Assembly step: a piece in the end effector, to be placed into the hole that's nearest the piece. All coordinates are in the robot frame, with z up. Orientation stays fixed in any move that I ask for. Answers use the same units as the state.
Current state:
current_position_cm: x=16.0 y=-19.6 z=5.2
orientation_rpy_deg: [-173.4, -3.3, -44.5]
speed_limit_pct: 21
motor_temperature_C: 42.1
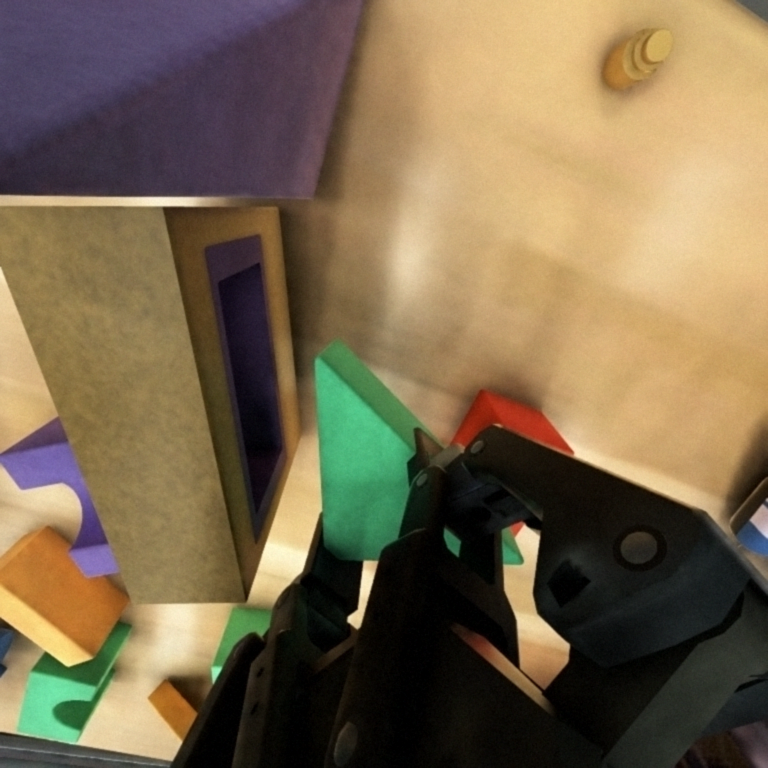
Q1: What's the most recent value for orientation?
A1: [-173.4, -3.3, -44.5]
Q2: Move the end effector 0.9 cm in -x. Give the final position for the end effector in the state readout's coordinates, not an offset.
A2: x=15.1 y=-19.6 z=5.2
